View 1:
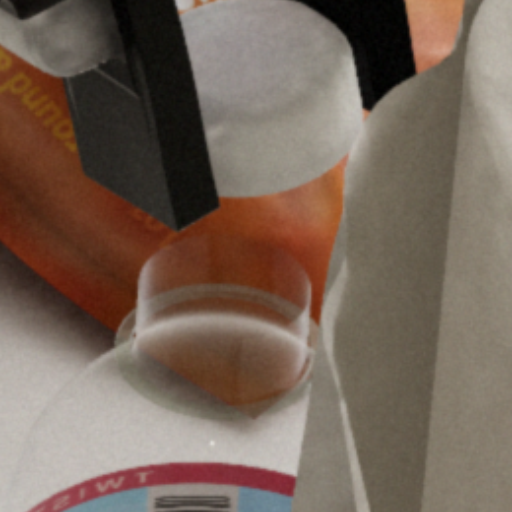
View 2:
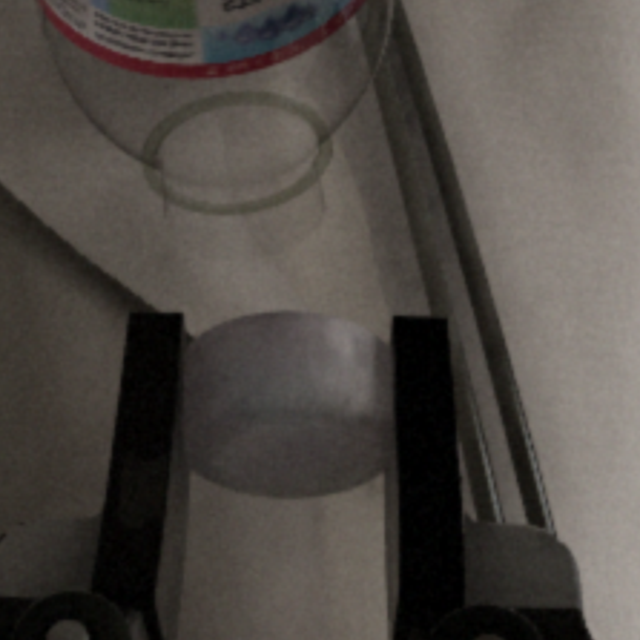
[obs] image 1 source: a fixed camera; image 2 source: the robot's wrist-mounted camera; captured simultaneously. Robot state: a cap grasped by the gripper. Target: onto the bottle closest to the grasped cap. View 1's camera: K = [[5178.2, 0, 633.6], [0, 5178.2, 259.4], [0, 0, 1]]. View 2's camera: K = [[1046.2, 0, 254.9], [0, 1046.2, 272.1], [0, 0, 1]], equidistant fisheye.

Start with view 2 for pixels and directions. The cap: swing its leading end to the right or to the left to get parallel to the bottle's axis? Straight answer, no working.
Left
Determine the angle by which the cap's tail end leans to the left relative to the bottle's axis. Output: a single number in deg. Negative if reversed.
+8
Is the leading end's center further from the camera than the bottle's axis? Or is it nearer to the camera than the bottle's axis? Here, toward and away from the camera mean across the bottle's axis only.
Further
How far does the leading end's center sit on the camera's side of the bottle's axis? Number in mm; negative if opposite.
-0.7
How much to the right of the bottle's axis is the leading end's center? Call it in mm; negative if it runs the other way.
+2.6
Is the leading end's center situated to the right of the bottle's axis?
Yes
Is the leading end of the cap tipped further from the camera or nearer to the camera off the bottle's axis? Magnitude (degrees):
6° further
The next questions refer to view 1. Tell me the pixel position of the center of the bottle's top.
[224, 286]
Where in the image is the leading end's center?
[252, 130]
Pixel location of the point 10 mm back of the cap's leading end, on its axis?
[242, 67]
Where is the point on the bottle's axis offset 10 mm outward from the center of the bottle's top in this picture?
[228, 225]
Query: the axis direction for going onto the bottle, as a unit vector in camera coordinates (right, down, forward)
[-0.09, 0.79, 0.61]
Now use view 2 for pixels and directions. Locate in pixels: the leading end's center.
[288, 373]
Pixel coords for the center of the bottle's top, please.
[246, 217]
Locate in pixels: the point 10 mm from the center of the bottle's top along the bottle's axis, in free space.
[254, 277]
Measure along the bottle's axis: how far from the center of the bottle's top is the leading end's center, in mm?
24.5 mm
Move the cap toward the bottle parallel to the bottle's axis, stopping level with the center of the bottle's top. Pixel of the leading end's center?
[265, 217]
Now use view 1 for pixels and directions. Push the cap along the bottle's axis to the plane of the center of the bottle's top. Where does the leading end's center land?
[243, 281]
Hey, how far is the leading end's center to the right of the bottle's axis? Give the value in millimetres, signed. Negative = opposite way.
+2.4
